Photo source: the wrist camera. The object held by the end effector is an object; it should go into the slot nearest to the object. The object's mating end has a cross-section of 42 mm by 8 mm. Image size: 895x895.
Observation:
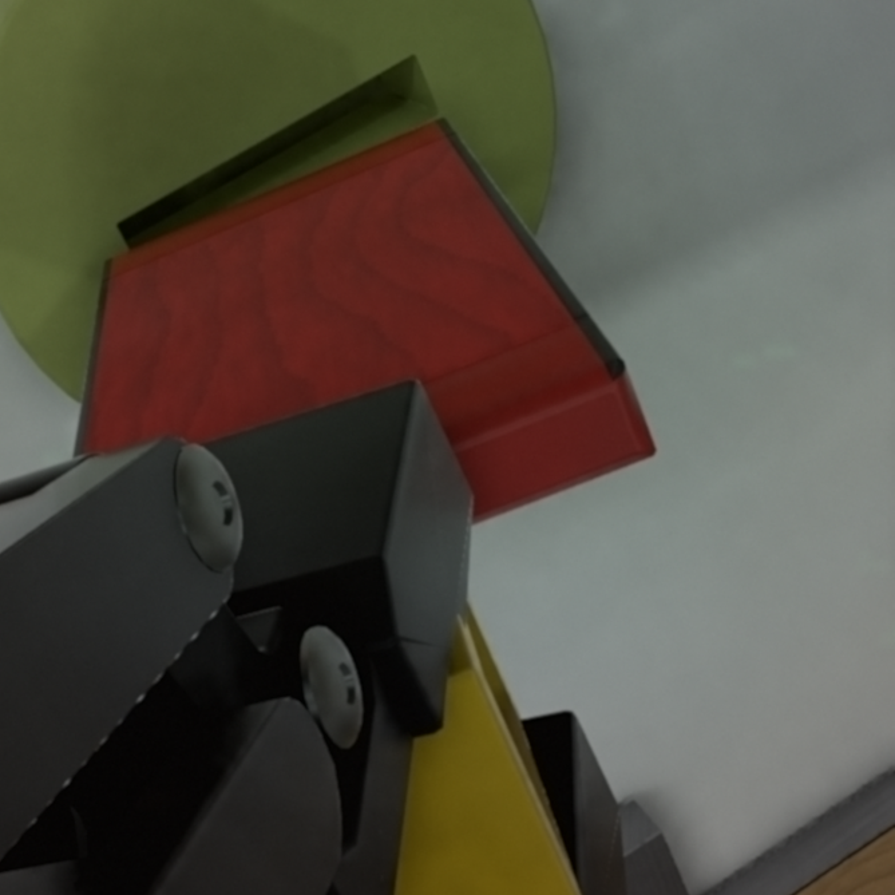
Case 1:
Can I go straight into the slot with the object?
Not yet. Tilt the object's rear end 16 degrees right and 3 degrees toward the top of the picture, pivoting on its leading end. Move the object 4.1 mm right and 2.9 mm toward the top of the picture. Then push it straight in.
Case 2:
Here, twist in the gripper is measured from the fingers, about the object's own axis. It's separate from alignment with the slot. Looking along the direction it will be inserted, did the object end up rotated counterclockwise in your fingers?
No
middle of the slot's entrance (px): (281, 167)
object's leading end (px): (284, 217)
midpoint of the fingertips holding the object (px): (387, 637)
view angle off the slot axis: 24 degrees
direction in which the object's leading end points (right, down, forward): [-0.02, -0.34, 0.94]
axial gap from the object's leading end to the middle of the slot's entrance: 12.1 mm
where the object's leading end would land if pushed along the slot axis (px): (250, 192)
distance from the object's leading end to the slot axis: 5.0 mm
